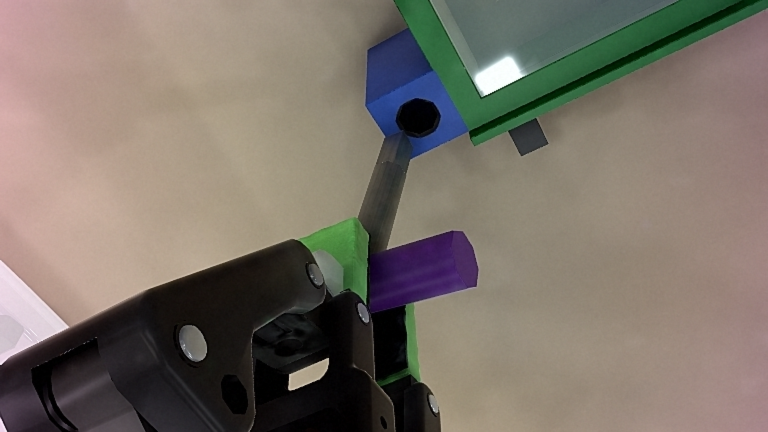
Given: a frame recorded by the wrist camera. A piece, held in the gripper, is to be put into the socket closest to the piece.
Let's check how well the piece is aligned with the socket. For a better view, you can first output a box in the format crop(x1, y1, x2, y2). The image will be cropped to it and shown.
crop(320, 70, 450, 200)
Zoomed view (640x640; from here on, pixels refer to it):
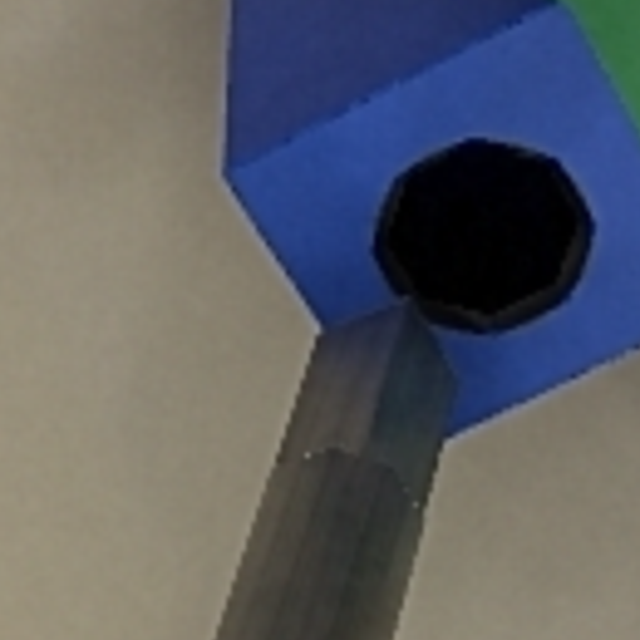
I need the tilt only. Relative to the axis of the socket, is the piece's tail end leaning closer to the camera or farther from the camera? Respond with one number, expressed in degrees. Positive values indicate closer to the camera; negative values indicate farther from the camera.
-3
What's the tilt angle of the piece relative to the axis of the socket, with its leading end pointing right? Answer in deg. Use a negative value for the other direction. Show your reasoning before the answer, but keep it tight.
Leading end at (394, 338)
30 mm back along its center line: (317, 593)
If it were straight, that would be at (405, 570)
The difference has a component of 89.3 px left
At about 15.17 px/mm, that's 89.3 / 15.17 = 5.9 mm
Its tail end leans asin(5.9 / 30) = 11° that way, so its leading end points right
Final answer: 11
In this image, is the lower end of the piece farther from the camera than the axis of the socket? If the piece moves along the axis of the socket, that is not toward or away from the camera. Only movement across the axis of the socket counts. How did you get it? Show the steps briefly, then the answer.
Leading end at (394, 338), socket at (483, 238)
Gap along the axis ≈ 3.9 mm
Pushed straight in, it lands at (393, 311)
Its miss has a component of 65.7 px farther from the camera
Scale that way ≈ 11.99 px/mm
Offset = 65.7 / 11.99 = 5.5 mm
Final answer: Yes
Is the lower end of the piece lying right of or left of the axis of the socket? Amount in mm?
Left, 6.9 mm
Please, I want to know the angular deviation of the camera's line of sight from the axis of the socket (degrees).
29 deg
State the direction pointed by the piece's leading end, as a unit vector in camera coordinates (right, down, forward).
[0.19, -0.65, 0.74]
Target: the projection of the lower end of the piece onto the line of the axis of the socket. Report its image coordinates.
(485, 265)
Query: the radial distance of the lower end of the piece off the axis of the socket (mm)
8.8 mm
